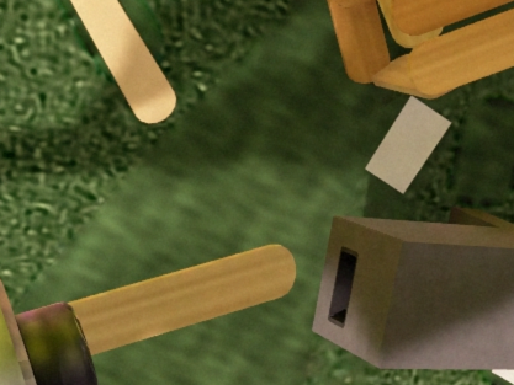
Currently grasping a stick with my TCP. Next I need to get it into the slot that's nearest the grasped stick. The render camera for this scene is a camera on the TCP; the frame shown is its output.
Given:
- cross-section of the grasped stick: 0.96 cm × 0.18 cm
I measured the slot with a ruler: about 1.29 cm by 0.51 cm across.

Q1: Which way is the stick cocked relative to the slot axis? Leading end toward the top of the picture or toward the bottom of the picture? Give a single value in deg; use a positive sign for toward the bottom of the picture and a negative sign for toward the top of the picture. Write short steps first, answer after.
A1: Leading end at [293, 265]
30 mm back along its center line: [142, 310]
If it were straight, that would be at [139, 257]
The difference has a component of 52.7 px toward the bottom of the picture
At about 5.94 px/mm, that's 52.7 / 5.94 = 8.9 mm
Its back end leans asin(8.9 / 30) = 17° that way, so its leading end points toward the top of the picture
=> -17

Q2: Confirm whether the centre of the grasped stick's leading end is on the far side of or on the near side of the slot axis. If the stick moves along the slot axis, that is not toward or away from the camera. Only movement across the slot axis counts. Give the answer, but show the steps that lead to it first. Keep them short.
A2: Leading end at [293, 265], slot at [342, 287]
Gap along the axis ≈ 13.2 mm
Pushed straight in, it lands at [355, 268]
Its miss has a component of 12.0 px to the near side
Scale that way ≈ 3.16 px/mm
Offset = 12.0 / 3.16 = 3.8 mm
=> near side

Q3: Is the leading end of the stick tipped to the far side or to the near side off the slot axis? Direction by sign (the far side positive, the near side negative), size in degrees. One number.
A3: -2

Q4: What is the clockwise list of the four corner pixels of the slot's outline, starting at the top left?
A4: [341, 250], [356, 256], [343, 324], [329, 316]

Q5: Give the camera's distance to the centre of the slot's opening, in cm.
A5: 20.6 cm

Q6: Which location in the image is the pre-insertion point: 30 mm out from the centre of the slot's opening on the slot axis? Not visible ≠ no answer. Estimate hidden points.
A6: [198, 281]

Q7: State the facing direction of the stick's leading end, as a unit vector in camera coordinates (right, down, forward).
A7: [0.90, -0.27, 0.33]
